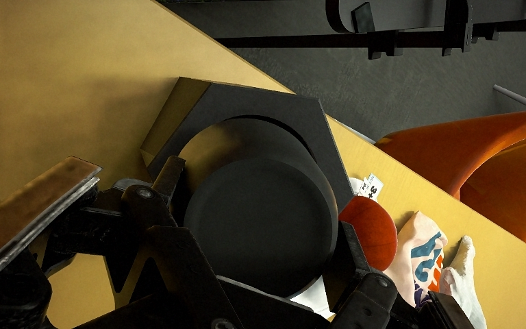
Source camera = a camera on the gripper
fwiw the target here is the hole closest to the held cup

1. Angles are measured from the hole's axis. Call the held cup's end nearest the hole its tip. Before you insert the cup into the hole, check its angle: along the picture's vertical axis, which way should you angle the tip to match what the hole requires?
Up
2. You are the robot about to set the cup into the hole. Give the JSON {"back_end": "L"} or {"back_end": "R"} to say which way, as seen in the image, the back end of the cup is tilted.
{"back_end": "R"}
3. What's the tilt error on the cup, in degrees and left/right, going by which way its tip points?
3° left
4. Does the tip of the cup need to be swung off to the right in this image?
Yes.
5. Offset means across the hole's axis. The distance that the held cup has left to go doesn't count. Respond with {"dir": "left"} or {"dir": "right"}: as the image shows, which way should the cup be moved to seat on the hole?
{"dir": "right"}
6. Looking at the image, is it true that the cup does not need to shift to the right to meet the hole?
No
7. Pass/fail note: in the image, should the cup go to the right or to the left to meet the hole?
To the right
